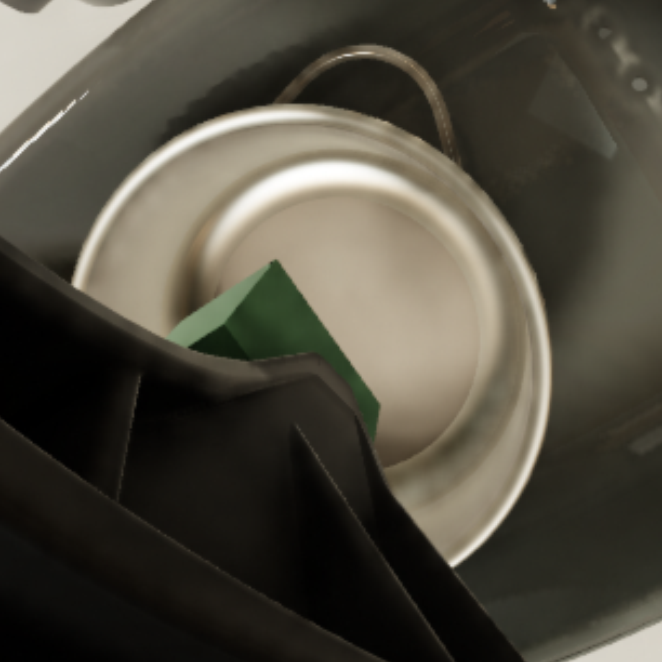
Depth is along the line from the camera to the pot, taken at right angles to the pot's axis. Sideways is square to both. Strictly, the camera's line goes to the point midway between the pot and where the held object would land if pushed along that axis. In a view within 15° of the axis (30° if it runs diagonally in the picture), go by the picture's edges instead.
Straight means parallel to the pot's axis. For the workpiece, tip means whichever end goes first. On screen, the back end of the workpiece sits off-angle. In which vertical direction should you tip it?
Up

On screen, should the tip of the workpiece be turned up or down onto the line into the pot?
down

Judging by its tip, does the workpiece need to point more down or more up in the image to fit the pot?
down

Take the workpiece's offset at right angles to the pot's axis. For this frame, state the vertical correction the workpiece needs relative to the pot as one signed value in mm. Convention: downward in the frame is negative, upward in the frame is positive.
-2 mm

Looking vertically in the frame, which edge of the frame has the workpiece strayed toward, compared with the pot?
The top edge

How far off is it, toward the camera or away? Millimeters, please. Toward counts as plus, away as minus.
+5 mm

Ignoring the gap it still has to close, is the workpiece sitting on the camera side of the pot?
Yes

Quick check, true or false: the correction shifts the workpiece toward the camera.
False
